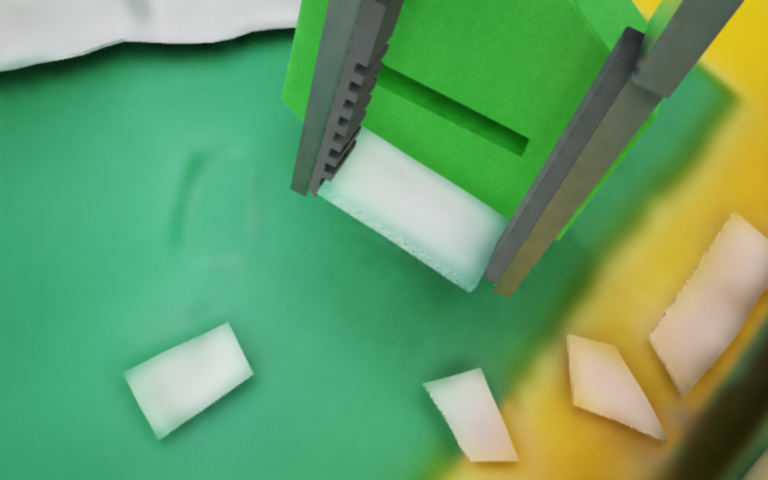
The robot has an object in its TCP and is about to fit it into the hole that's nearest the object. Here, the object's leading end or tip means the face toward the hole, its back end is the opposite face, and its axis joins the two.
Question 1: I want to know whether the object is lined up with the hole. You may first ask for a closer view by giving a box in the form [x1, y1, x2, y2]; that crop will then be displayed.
[310, 10, 630, 330]
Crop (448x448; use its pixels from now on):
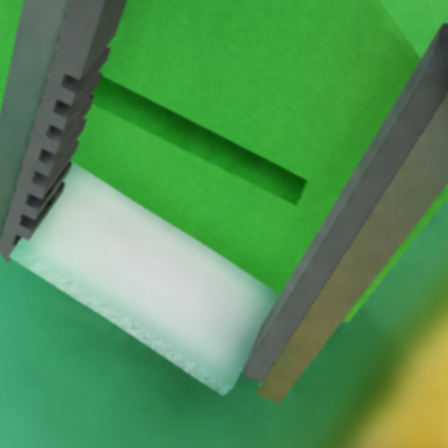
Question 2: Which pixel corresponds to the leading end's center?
(174, 231)
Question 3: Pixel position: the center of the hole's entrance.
(192, 137)
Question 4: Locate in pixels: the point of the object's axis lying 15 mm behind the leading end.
(139, 297)
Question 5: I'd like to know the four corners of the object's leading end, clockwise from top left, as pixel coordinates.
(74, 156), (279, 293), (269, 303), (67, 168)
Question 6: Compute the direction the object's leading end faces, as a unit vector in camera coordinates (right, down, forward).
[0.37, -0.69, 0.62]
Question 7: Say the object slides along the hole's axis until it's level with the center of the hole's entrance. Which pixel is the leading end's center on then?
(217, 148)
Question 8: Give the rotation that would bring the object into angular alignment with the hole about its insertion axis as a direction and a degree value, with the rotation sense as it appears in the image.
anticlockwise 10 deg
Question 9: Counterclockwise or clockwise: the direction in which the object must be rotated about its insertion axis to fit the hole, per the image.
counterclockwise
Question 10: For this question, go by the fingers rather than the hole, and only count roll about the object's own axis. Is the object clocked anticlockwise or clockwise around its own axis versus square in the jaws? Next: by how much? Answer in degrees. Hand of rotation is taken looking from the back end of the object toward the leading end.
clockwise, 11°
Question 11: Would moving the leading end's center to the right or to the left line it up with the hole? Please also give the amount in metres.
left, 0.0045 m
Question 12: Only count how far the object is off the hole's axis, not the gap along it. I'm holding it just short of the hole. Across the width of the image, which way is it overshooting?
To the right.
